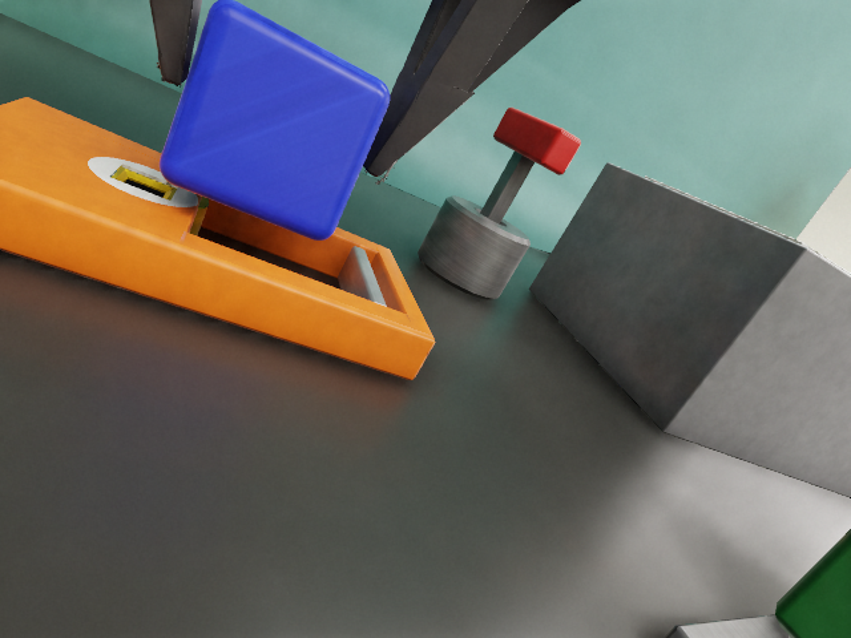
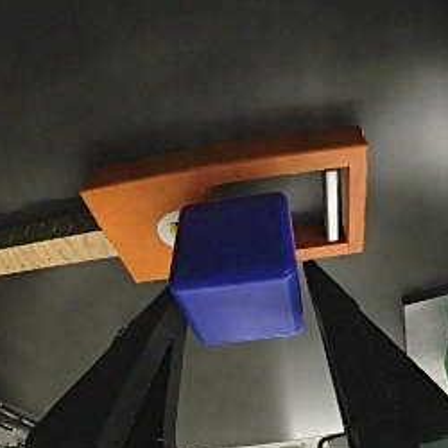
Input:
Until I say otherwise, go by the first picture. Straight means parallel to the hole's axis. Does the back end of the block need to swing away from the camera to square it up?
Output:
No
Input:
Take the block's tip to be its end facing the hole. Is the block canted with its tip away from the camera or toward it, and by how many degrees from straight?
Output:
Tip toward the camera, 4.4°
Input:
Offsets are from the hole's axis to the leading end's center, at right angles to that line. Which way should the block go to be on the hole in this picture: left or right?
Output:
right
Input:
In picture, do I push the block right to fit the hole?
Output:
Yes
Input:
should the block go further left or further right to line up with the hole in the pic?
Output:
further right
